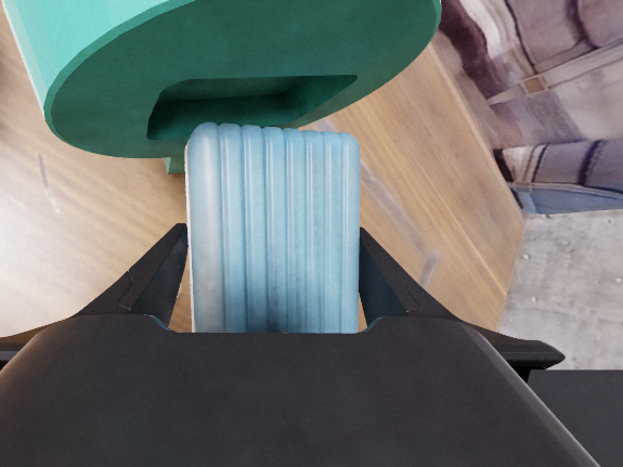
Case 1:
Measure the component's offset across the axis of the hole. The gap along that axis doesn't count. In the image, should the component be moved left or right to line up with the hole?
Left
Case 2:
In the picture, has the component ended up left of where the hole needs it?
No
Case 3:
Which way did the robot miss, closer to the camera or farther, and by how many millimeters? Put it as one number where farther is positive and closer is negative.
+15.1 mm
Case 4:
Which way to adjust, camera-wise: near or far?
Near.
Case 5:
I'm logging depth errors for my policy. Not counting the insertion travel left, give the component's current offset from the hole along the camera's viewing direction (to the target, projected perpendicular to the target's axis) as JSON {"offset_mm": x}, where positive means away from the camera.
{"offset_mm": 15.1}
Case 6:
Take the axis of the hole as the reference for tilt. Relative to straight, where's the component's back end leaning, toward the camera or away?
It's leaning toward the camera.
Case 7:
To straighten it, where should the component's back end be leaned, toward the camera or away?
It should be leaned away from the camera.
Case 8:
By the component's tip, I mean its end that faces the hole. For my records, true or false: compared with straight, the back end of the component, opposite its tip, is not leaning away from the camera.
True
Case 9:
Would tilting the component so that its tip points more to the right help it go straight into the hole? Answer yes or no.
no
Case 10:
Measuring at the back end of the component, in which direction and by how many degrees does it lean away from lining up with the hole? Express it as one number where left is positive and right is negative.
+14.8°
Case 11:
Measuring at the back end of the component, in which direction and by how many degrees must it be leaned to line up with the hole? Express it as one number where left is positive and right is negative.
-14.8°
